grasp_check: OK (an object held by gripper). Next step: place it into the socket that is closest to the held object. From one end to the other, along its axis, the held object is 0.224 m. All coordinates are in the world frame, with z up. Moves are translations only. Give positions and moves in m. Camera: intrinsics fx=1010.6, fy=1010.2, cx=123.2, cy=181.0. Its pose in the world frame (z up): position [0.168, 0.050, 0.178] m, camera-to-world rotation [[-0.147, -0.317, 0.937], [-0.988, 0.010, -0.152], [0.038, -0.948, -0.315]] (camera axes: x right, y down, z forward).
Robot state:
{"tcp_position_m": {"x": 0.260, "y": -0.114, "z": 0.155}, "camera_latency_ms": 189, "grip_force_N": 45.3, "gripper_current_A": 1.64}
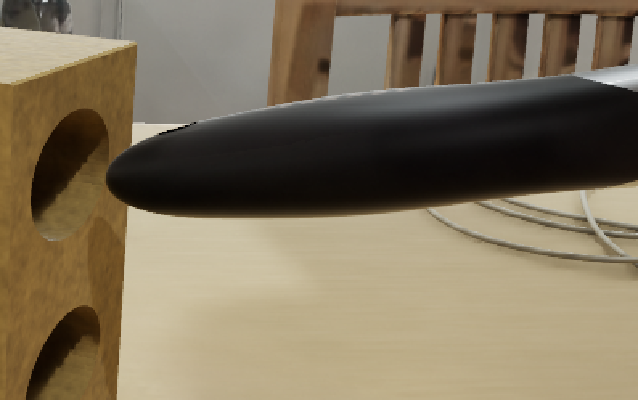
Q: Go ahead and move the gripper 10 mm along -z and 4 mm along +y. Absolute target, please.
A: {"x": 0.260, "y": -0.110, "z": 0.145}
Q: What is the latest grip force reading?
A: 45.3 N
